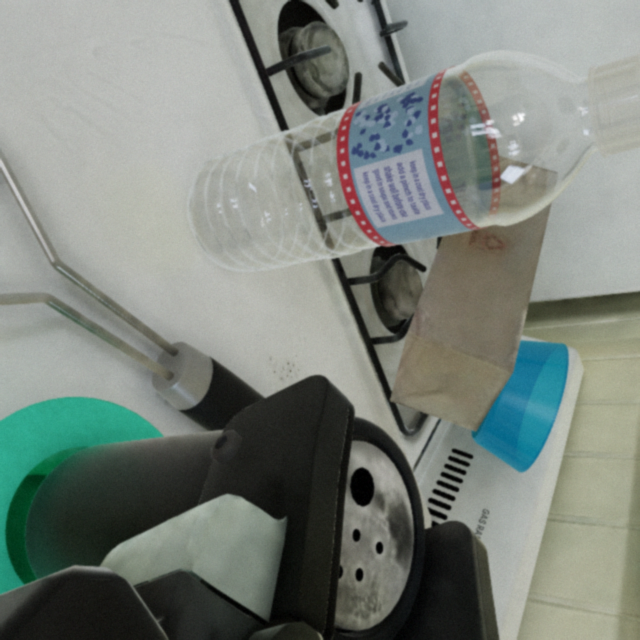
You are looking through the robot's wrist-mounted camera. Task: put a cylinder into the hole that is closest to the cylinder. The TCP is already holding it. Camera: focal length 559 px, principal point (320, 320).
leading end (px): (102, 521)
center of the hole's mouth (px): (87, 521)
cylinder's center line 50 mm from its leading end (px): (210, 525)
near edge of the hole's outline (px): (7, 550)
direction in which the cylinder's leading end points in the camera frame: [-0.72, 0.22, 0.66]
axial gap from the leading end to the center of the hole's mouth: 5.1 mm
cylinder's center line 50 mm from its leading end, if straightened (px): (211, 481)
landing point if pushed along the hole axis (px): (93, 524)
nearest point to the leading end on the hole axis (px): (96, 518)
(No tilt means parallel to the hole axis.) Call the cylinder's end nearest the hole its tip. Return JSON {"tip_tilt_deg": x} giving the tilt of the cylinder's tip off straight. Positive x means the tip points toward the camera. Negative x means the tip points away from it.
{"tip_tilt_deg": -4}
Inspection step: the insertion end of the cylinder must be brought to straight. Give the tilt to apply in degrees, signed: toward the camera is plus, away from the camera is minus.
4°
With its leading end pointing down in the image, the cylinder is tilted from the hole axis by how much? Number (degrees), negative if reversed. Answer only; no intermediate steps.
-10
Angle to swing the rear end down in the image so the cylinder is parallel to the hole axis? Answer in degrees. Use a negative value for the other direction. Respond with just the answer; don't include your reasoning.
-10
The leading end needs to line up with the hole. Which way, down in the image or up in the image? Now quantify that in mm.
up, 1.2 mm
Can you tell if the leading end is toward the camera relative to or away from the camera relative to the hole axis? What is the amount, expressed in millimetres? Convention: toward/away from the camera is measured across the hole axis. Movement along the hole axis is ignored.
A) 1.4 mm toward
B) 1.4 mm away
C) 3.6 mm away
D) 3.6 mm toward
B
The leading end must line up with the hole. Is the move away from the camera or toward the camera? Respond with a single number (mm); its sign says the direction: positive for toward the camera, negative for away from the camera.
1.4
